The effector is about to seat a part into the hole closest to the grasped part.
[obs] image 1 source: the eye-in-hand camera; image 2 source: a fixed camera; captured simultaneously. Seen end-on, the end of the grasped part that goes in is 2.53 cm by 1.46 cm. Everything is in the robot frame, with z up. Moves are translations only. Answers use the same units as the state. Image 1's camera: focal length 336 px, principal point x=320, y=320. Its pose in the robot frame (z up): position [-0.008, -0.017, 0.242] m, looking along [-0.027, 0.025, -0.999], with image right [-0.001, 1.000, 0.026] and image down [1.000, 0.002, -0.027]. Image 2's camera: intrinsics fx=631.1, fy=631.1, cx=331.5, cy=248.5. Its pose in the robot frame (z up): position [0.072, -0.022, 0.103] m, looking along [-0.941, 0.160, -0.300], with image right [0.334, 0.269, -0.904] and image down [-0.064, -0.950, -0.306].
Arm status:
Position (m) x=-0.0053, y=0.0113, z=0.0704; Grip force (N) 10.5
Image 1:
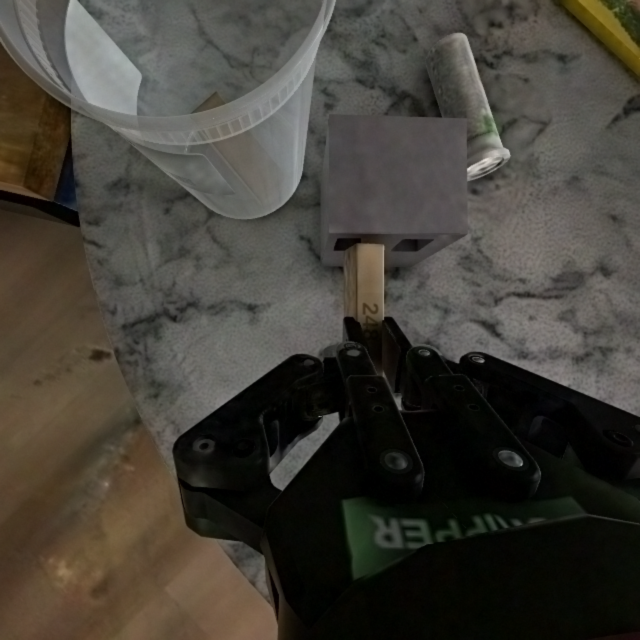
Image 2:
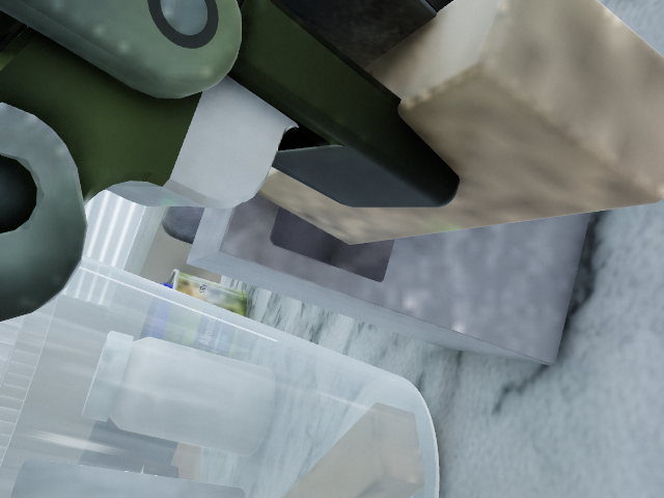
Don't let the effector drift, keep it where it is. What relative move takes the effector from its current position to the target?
x=0.0000, y=0.0000, z=0.0000
